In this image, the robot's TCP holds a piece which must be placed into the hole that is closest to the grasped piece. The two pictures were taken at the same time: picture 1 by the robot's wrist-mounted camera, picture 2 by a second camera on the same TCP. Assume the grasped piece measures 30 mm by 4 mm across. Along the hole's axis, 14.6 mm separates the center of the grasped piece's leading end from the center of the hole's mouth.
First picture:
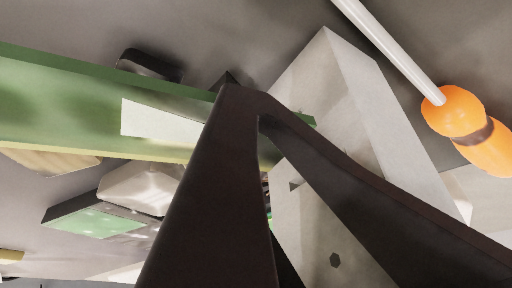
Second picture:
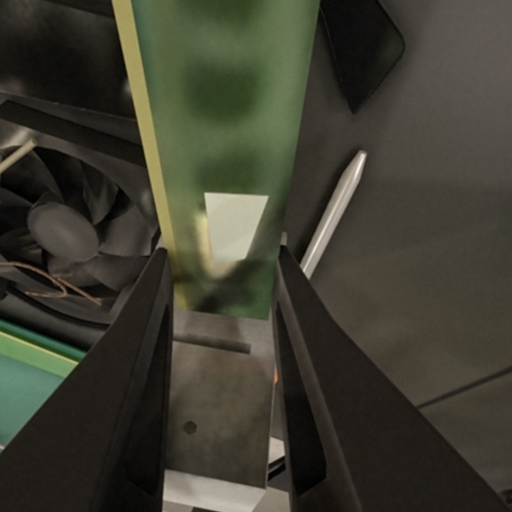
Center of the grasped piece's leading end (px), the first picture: (288, 147)
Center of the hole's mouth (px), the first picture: (314, 170)
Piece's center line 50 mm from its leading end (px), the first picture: (132, 122)
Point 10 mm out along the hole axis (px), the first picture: (294, 164)
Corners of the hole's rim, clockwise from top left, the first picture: (288, 182), (343, 144), (347, 155), (290, 191)
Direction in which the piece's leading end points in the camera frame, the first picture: [0.88, 0.13, 0.46]
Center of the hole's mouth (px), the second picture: (208, 341)
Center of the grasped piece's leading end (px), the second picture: (223, 310)
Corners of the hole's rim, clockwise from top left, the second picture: (167, 328), (251, 344), (250, 355), (164, 339)
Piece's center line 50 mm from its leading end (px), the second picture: (220, 195)
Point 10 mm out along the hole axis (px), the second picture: (210, 325)
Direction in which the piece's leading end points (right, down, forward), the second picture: [0.04, 0.54, 0.84]
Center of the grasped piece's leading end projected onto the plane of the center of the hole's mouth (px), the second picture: (219, 334)
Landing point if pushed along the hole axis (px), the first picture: (318, 157)
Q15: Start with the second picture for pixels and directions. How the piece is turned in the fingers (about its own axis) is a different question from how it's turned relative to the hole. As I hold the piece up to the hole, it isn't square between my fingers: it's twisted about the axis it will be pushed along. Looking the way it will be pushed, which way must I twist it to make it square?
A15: Counterclockwise
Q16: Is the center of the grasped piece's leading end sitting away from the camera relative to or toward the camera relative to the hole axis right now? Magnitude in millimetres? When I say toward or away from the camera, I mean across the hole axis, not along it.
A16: Away, 3.7 mm
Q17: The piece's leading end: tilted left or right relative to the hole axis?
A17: Right
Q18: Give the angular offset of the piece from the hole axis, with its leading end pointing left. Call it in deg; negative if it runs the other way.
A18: -5
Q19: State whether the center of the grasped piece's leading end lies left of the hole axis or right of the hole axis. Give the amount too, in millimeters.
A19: Right, 3.7 mm
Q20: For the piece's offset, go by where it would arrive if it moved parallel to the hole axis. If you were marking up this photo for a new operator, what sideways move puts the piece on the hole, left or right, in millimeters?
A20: Left, 3.7 mm
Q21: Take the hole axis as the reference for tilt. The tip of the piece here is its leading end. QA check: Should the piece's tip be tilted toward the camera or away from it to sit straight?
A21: The tip should be tilted 6° toward the camera.
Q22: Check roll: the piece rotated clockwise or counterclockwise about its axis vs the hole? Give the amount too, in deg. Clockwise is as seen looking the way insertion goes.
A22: 0°
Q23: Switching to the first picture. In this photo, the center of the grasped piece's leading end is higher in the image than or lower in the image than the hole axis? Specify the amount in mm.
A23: Higher, 5.3 mm
